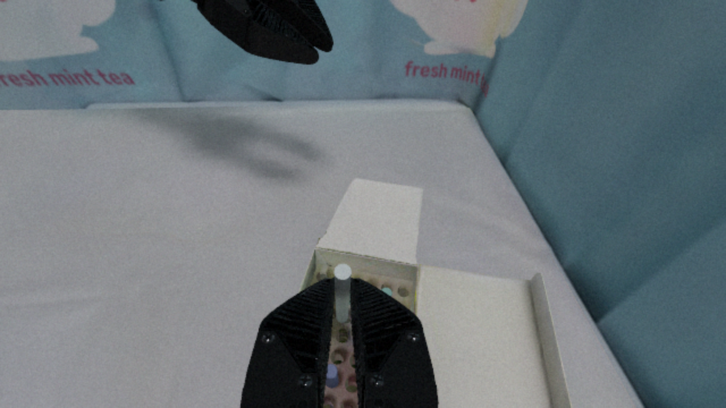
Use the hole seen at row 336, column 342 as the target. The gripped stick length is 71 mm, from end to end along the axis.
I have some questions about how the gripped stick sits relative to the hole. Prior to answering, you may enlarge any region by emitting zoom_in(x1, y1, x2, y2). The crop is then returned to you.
zoom_in(270, 250, 390, 370)
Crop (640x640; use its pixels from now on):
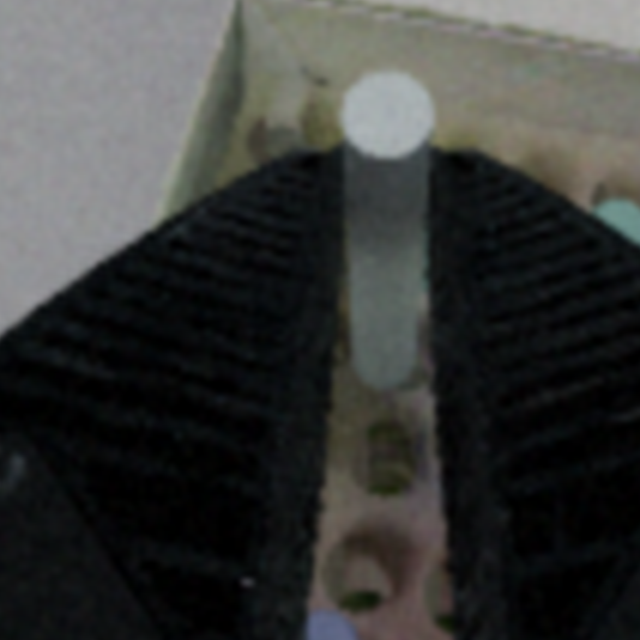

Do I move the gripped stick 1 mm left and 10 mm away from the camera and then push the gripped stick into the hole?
Not yet. That move goes the wrong way. Tilt the gripped stick's back end 6 deg away from the camera, pivoting on its leading end. Move the gripped stick 1 mm left and 10 mm toward the camera. Then push it straight in.

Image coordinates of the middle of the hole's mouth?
(383, 460)

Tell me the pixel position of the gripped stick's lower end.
(384, 358)

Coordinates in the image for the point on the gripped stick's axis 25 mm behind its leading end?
(385, 287)

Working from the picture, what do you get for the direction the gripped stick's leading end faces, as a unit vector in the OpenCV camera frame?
[-0.06, 0.60, 0.80]

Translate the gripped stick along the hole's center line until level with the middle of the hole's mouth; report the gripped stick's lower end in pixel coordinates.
(385, 384)
